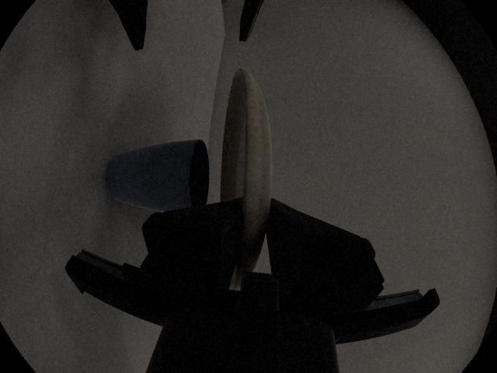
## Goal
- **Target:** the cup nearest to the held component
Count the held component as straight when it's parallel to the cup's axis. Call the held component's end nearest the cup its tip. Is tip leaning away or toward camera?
toward

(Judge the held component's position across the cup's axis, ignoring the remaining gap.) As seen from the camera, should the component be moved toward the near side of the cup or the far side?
far
